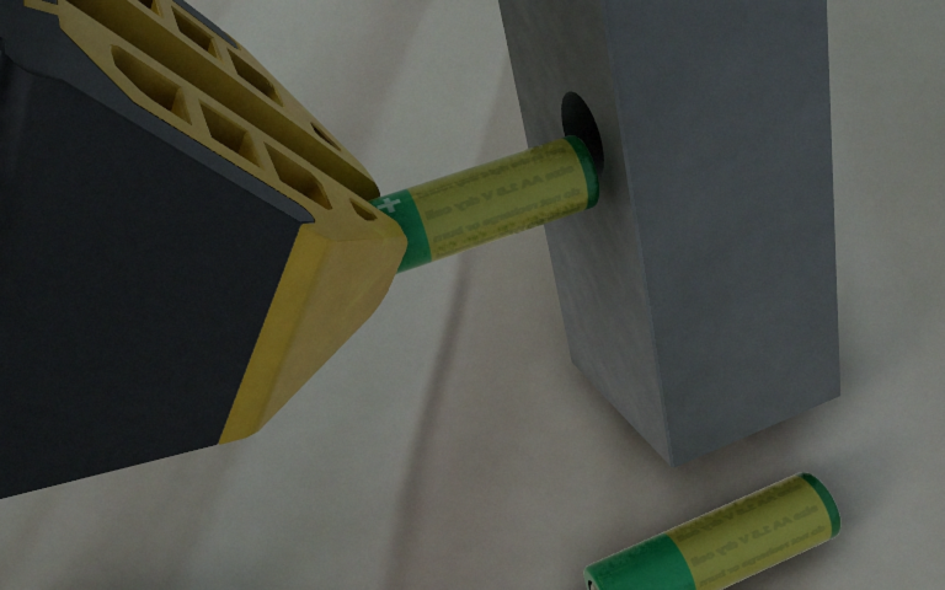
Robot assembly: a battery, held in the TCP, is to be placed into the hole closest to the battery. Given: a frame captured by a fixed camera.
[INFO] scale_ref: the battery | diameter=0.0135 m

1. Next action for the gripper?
Move the battery 5.9 mm up in the image and 2.7 mm farther from the camera. Then guide it straight in.
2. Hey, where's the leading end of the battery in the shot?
(587,169)
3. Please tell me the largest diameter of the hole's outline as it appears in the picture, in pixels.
93
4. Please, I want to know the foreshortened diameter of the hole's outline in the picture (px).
34
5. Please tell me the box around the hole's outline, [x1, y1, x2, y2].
[561, 91, 603, 180]
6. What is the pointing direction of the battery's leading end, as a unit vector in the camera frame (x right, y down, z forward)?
[0.93, -0.33, 0.17]
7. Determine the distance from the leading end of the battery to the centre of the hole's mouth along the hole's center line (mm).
2.0
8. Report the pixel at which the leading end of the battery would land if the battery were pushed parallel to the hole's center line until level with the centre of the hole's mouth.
(597,166)
